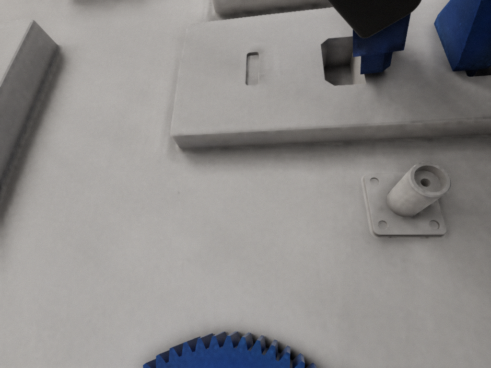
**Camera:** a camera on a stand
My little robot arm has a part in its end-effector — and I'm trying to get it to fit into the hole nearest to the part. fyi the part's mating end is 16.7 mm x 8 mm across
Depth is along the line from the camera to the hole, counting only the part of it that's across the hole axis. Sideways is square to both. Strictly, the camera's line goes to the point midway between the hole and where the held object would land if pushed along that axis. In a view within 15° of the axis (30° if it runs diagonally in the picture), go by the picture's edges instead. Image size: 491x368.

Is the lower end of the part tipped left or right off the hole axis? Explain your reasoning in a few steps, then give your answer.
Lower end at (375, 52)
10 mm back along its center line: (378, 21)
If it were straight, that would be at (386, 20)
The difference has a component of 8.0 px left
At about 3.97 px/mm, that's 8.0 / 3.97 = 2.0 mm
Its top leans asin(2.0 / 10) = 12° that way, so its lower end points right
So: Right
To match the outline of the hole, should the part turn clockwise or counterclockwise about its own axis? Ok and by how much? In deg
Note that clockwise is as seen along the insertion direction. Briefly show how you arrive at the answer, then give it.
Across its lower end, its midline runs from (361, 53) to (390, 50)
Matched to the hole, that would run from (361, 55) to (390, 48)
So it's rolled about 10° clockwise
So: Counterclockwise, 10°
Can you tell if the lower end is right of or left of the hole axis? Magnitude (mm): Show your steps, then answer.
Lower end at (375, 52), hole at (341, 59)
Gap along the axis ≈ 2.3 mm
Pushed straight in, it lands at (373, 58)
Its miss has a component of 30.1 px right
Scale that way ≈ 3.36 px/mm
Offset = 30.1 / 3.36 = 9.0 mm
So: Right, 9.0 mm
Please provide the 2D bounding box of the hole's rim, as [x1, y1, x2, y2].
[321, 36, 364, 84]
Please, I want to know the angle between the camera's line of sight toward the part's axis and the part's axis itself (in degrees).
48°
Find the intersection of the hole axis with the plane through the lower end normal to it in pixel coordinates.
(343, 53)
